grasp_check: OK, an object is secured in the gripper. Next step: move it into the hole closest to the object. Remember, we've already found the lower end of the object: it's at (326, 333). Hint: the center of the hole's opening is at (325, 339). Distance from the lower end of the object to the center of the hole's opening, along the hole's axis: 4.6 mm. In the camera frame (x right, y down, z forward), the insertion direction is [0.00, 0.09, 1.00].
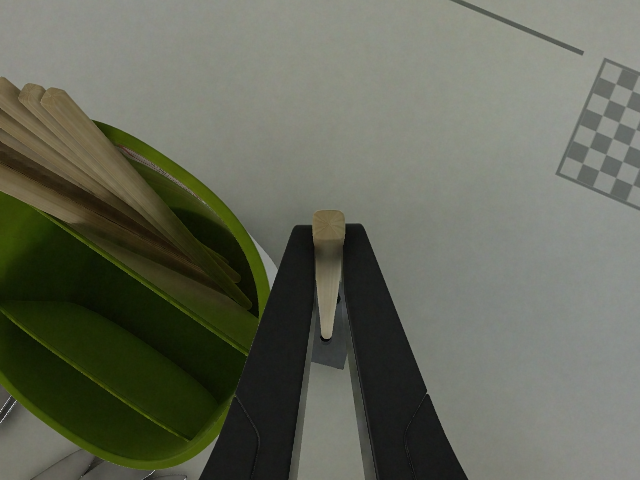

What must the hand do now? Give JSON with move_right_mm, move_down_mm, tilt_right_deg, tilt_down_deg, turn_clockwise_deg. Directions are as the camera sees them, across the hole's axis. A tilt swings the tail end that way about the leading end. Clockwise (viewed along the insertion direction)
{"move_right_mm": -0.4, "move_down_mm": 2.8, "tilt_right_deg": 0, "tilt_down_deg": 8, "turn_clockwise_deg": 0}

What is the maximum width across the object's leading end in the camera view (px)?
11

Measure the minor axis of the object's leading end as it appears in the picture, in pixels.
10

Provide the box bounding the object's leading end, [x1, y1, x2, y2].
[321, 328, 331, 339]

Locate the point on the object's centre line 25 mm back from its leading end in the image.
(326, 328)

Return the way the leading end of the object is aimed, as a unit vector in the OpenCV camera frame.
[0.01, 0.24, 0.97]

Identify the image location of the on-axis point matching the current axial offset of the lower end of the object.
(325, 339)

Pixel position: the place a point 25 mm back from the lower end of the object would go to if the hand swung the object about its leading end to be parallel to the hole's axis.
(327, 336)

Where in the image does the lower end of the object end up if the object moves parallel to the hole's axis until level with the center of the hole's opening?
(326, 333)
